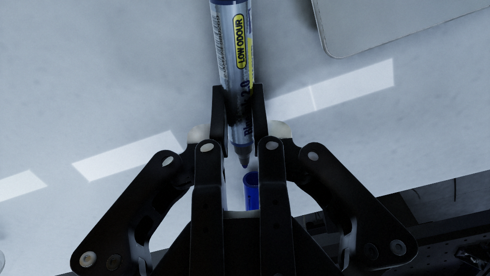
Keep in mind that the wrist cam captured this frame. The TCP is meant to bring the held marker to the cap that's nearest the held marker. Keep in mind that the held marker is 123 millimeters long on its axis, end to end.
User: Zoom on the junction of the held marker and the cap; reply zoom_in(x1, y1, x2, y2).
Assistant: zoom_in(210, 120, 310, 220)
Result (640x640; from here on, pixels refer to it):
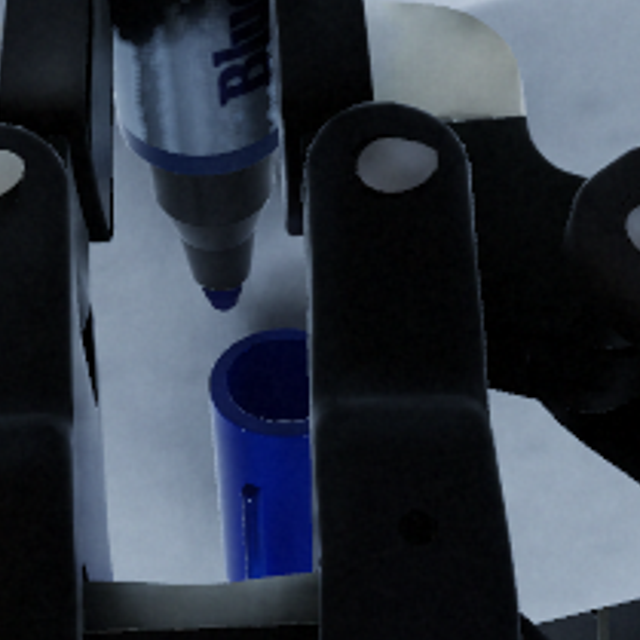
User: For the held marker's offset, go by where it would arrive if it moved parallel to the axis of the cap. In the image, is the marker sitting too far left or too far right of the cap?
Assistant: Left
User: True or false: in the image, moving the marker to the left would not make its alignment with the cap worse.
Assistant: False
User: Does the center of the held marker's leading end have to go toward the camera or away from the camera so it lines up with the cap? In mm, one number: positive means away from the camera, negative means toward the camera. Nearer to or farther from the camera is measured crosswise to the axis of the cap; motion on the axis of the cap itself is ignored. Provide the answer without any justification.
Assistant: -3
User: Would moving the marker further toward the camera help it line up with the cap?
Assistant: Yes
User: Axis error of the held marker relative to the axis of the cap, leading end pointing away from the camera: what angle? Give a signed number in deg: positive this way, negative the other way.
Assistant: 8
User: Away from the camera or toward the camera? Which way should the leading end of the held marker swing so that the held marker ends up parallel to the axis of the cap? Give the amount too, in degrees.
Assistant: 8 degrees toward
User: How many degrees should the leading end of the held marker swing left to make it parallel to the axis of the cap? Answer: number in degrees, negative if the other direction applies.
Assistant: 1
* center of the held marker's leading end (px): x=224, y=308
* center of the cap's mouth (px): x=284, y=379
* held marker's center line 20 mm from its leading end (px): x=213, y=187
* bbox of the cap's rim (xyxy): [226, 338, 343, 422]
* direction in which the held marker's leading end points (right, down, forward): [0.06, 0.72, 0.69]
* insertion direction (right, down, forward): [0.04, 0.80, 0.59]
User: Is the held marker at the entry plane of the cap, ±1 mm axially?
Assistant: no
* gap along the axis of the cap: 9 mm
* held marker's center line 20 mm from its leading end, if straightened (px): x=216, y=170
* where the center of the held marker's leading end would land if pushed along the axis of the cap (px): x=227, y=366
